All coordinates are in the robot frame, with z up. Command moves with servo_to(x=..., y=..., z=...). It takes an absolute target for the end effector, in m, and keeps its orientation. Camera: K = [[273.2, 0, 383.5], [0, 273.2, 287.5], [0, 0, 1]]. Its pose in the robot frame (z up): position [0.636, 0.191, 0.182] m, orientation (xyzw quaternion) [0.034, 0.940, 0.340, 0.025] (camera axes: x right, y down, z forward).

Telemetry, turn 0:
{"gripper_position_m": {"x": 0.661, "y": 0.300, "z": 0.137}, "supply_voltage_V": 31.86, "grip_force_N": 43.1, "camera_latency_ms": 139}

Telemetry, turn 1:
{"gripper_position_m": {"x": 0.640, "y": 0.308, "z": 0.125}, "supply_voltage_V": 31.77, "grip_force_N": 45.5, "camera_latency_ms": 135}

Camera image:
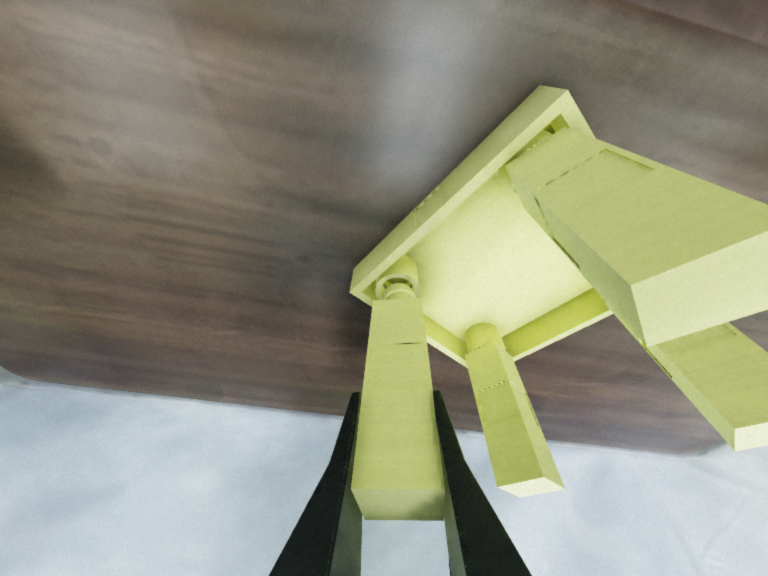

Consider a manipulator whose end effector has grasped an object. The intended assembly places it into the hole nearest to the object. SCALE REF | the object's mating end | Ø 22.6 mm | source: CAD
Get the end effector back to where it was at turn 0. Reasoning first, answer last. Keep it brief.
Now at {"x": 0.640, "y": 0.308, "z": 0.125}
Move by {"x": 0.021, "y": -0.008, "z": 0.012}
x: 0.640 + 0.021 = 0.661
y: 0.308 - 0.008 = 0.300
z: 0.125 + 0.012 = 0.137
Final answer: servo_to(x=0.661, y=0.300, z=0.137)
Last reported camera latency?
135 ms
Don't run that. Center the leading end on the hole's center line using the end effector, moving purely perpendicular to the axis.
servo_to(x=0.641, y=0.308, z=0.125)
